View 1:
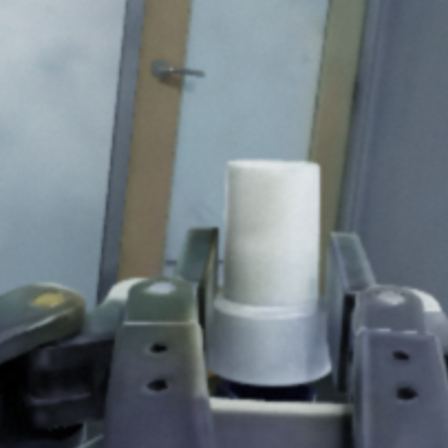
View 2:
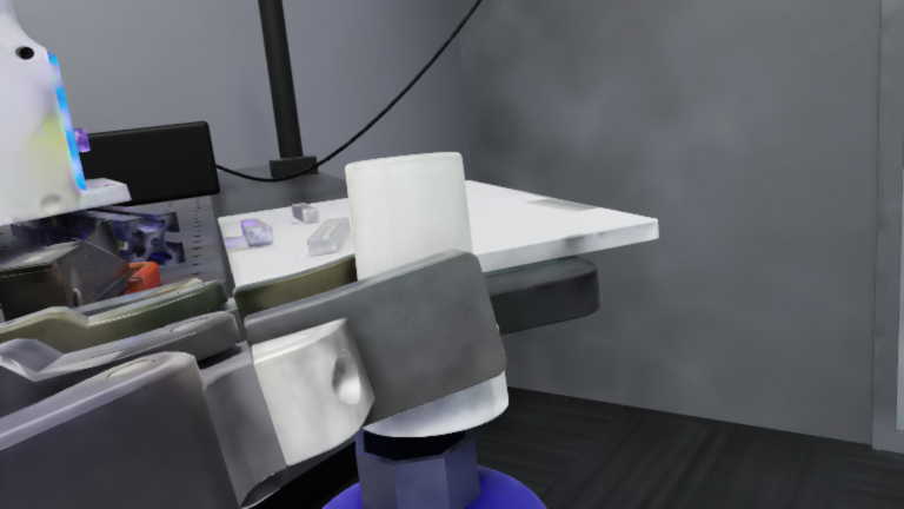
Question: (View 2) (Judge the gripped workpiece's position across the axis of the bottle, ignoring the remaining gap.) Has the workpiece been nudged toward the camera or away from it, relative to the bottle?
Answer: Away from it
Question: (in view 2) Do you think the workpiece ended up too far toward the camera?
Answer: No
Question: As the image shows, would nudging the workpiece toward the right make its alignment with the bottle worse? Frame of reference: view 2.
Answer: Yes
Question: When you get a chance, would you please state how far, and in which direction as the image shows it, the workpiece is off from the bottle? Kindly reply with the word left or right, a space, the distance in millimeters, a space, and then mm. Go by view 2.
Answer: right 4 mm
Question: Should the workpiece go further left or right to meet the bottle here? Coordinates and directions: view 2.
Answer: left
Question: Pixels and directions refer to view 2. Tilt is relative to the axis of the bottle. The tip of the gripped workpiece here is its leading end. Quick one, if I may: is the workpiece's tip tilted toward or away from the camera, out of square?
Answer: Toward
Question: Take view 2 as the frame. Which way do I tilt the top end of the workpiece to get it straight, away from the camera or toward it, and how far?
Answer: Toward the camera, 6 degrees
